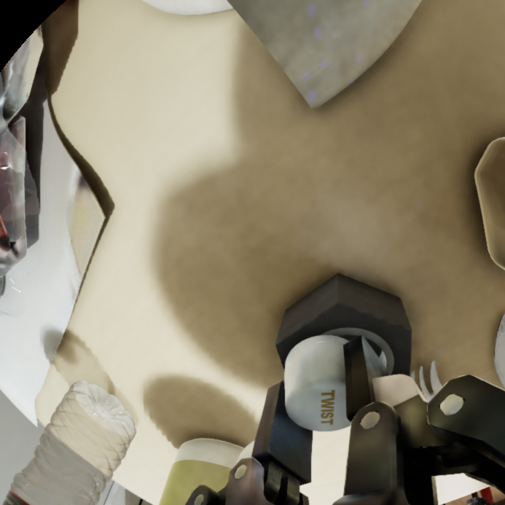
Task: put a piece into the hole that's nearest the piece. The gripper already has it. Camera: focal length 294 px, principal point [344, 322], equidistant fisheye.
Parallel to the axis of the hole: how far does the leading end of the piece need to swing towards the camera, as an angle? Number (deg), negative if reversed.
-0.5

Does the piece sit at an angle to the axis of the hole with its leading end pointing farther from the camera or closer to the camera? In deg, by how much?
Closer, 0.5 degrees

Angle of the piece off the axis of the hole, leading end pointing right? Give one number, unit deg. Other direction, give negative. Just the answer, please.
-5.0

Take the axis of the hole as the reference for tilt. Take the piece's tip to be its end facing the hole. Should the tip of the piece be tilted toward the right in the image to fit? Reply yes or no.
yes

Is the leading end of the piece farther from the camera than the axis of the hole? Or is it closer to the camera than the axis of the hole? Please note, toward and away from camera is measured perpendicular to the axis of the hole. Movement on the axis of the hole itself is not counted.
Closer

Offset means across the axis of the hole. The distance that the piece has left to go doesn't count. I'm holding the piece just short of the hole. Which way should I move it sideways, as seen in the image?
Right.

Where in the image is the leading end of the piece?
[324, 367]

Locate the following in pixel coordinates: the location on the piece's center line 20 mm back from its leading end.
[326, 405]

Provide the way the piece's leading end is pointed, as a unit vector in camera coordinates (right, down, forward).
[-0.10, -0.56, 0.83]

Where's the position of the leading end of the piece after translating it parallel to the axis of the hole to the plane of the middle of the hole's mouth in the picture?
[324, 364]

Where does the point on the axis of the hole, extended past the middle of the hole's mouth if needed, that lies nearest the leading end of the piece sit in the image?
[347, 371]

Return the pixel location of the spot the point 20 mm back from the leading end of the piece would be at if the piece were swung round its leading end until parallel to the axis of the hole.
[321, 405]
